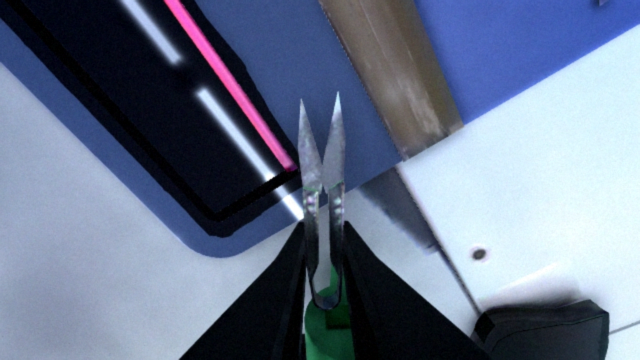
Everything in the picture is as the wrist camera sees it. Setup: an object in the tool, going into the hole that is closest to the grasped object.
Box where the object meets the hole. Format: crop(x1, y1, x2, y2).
crop(240, 210, 390, 360)
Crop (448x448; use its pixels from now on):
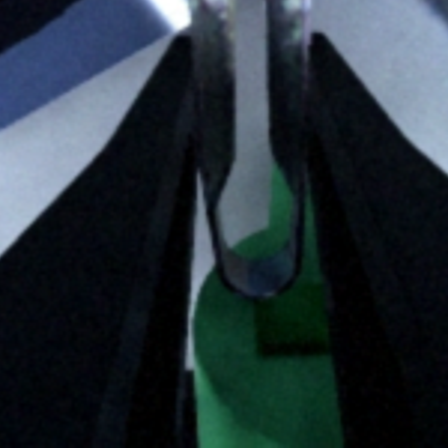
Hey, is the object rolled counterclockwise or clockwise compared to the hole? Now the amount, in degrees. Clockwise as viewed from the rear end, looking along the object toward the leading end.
0 degrees
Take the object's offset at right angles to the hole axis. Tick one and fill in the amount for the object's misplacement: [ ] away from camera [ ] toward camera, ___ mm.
Away from camera, 4.5 mm
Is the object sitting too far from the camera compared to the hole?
Yes
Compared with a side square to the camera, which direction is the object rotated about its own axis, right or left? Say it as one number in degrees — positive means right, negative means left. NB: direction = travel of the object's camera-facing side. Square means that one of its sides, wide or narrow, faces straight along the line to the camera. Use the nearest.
2
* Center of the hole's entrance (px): (316, 317)
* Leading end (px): (258, 282)
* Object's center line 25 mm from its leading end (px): (256, 174)
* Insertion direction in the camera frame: [0.02, 0.94, 0.33]
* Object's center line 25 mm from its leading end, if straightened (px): (257, 175)
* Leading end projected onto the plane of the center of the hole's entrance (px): (259, 292)
